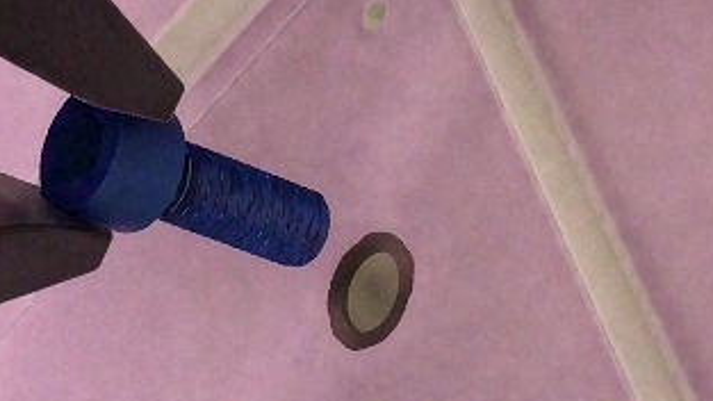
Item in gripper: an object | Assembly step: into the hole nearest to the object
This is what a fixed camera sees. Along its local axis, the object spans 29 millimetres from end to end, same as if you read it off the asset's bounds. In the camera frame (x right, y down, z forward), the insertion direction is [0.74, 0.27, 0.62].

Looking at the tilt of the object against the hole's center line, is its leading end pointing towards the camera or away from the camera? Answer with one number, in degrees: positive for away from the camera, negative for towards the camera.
0

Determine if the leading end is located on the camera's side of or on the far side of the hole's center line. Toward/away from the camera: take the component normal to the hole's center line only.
Camera's side

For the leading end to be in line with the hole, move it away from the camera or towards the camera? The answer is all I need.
Away

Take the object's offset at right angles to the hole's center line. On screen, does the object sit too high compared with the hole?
Yes

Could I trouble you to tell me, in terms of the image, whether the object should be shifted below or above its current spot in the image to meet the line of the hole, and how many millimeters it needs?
Below, 4 mm
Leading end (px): (303, 229)
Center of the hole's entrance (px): (369, 290)
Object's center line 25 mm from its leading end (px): (106, 161)
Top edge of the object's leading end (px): (316, 190)
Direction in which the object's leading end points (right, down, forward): [0.74, 0.28, 0.61]
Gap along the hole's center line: 12 mm
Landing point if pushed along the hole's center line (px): (388, 258)
